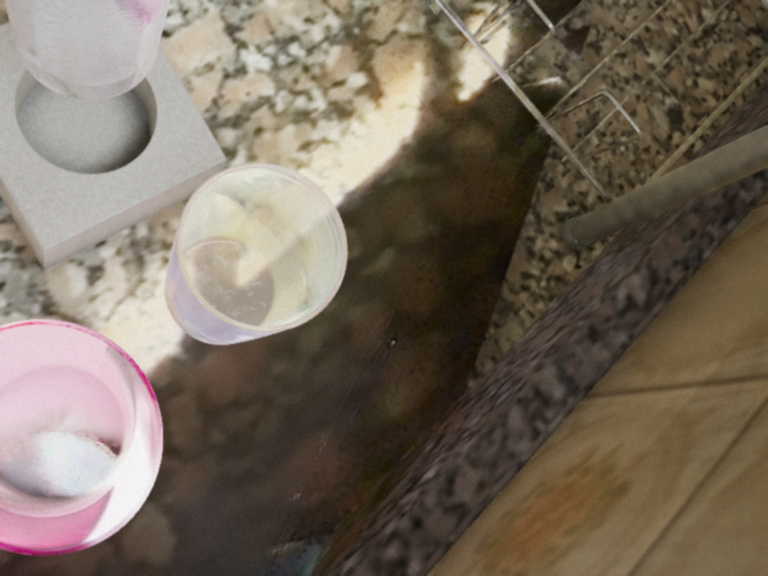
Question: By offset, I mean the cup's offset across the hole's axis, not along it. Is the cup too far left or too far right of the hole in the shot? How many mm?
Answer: Left, 2.6 mm
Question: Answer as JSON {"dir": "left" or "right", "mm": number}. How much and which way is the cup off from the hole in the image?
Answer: {"dir": "left", "mm": 2.6}
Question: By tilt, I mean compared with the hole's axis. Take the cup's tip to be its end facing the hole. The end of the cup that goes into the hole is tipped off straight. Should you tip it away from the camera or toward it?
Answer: away
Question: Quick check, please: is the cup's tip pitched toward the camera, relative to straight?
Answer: Yes
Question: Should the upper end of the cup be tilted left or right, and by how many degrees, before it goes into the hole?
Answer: Right, 2.1 degrees
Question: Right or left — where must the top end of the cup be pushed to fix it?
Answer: It must be pushed to the right.
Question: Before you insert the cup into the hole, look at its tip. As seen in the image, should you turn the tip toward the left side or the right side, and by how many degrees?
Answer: The left side, 2.1 degrees
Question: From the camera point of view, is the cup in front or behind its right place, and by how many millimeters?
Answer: Behind, 11.0 mm
